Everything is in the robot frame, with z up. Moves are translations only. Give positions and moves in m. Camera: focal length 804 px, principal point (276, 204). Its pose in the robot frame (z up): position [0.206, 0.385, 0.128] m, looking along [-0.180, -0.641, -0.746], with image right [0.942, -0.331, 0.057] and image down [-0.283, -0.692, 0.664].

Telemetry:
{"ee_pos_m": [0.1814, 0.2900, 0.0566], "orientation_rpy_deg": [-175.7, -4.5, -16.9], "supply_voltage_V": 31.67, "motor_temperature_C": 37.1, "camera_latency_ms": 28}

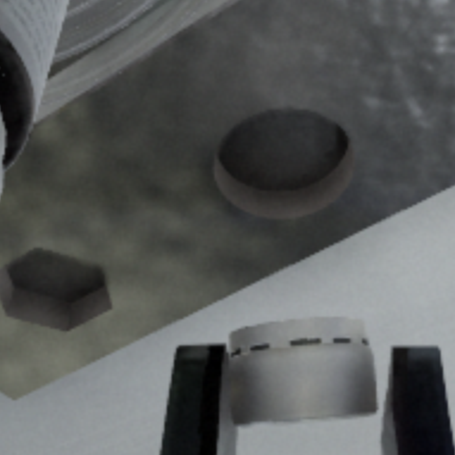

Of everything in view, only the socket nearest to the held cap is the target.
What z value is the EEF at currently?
0.0566
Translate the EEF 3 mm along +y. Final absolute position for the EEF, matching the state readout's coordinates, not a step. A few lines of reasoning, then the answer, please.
Now at [0.1814, 0.2900, 0.0566]
Move by [0.0000, 0.0030, 0.0000]
x: 0.1814 + 0.0000 = 0.1814
y: 0.2900 + 0.0030 = 0.2930
z: 0.0566 + 0.0000 = 0.0566
Answer: [0.1814, 0.2930, 0.0566]
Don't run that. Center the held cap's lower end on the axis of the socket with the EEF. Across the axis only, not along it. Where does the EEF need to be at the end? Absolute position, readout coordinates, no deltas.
[0.1826, 0.2919, 0.0566]
